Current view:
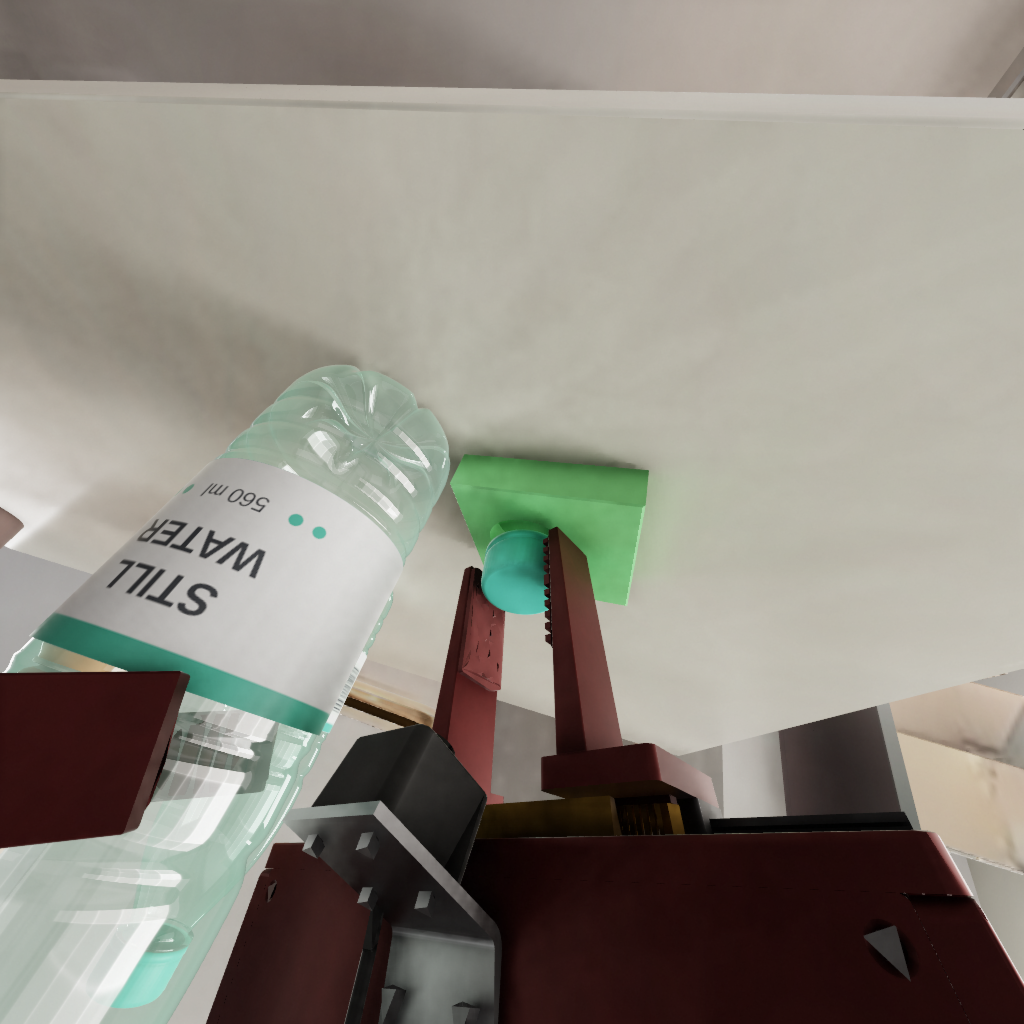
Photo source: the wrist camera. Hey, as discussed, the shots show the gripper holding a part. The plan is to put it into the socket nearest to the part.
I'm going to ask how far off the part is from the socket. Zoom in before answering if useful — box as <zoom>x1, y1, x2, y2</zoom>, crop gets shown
<zoom>430, 490, 600, 660</zoom>
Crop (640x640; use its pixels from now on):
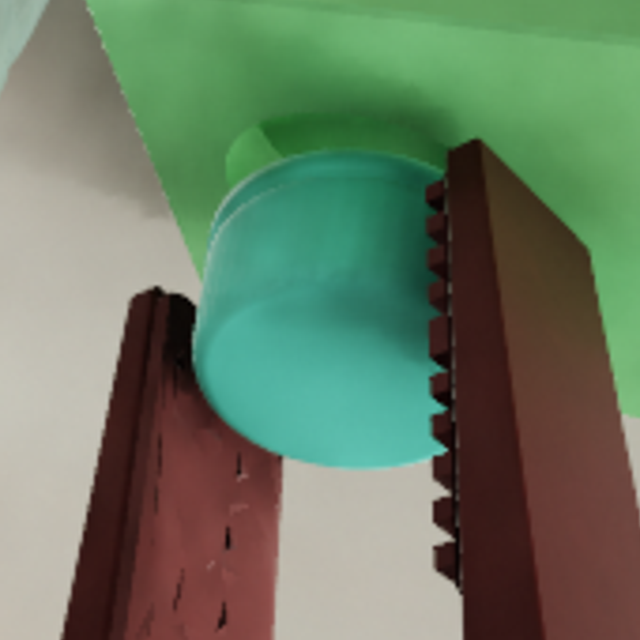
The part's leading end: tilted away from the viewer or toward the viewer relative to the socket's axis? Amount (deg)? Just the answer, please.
15° away
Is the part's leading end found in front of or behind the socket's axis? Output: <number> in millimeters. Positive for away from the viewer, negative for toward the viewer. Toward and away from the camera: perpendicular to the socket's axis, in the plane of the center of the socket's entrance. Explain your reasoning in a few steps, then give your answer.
Leading end at (357, 259), socket at (370, 206)
Gap along the axis ≈ 6.8 mm
Pushed straight in, it lands at (372, 208)
Its miss has a component of 1.2 px away from the viewer
Scale that way ≈ 4.53 px/mm
Offset = 1.2 / 4.53 = 0.3 mm
Answer: 0.3
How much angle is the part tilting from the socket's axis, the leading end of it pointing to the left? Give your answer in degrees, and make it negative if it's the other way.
8
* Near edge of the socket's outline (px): (394, 124)
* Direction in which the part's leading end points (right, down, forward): [0.10, -0.64, 0.76]
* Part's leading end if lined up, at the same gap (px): (354, 257)
